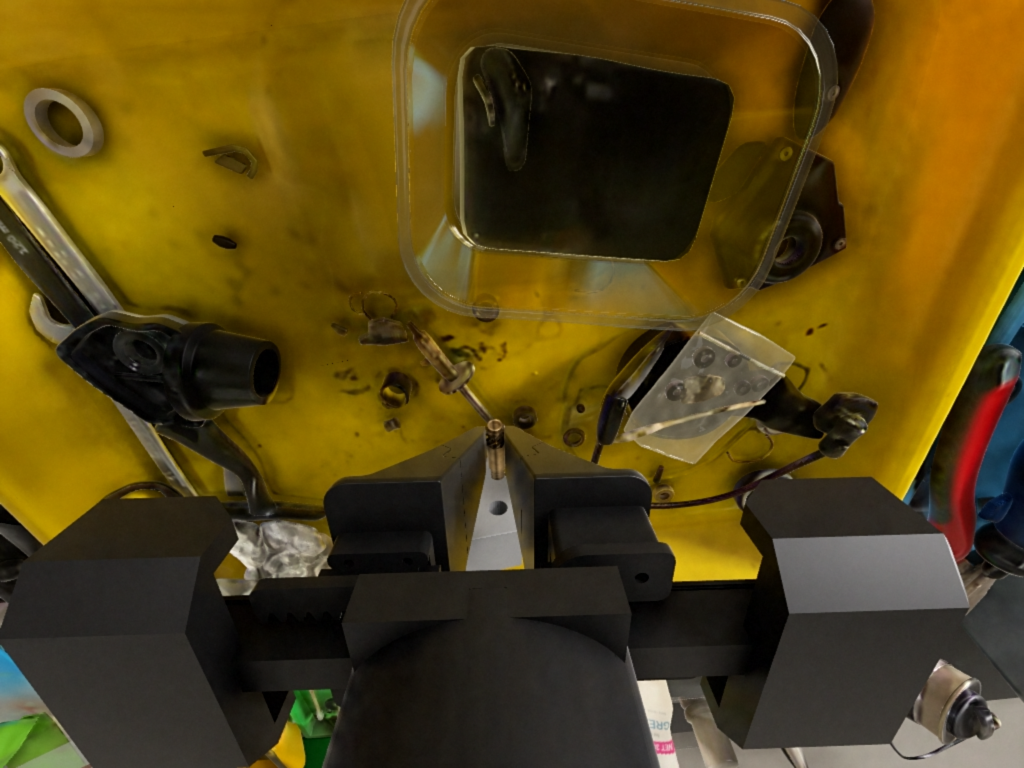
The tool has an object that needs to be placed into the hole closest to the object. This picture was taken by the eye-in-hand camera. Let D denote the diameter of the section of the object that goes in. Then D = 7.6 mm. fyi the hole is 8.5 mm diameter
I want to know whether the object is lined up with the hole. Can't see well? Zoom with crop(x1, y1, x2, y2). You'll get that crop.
crop(410, 410, 550, 550)
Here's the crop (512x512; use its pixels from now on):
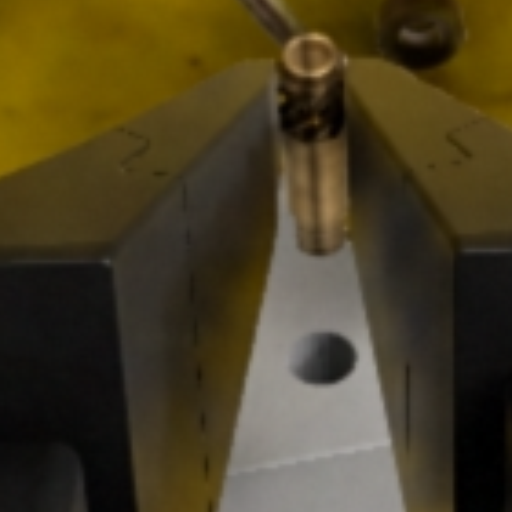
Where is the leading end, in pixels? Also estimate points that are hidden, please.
[320, 233]
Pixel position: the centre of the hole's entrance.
[322, 358]
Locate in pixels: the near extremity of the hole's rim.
[322, 386]
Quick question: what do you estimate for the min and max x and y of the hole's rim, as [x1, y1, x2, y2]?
[286, 331, 357, 385]
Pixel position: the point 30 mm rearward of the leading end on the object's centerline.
[311, 72]
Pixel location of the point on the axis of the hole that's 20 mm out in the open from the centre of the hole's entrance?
[319, 236]
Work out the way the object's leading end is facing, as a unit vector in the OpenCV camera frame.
[0.01, 0.72, 0.69]
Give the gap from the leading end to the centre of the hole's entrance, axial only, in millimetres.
13 mm
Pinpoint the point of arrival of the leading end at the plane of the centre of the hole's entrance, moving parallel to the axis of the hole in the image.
[321, 309]
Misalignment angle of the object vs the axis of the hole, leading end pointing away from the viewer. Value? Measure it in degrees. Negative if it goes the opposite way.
11.6
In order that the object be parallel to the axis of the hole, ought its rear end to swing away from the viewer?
yes
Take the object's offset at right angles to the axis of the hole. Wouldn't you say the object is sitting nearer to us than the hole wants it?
No
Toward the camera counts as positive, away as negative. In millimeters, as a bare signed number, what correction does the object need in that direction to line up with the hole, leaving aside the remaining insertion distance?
8
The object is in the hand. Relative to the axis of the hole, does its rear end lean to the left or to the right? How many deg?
left, 1.3°
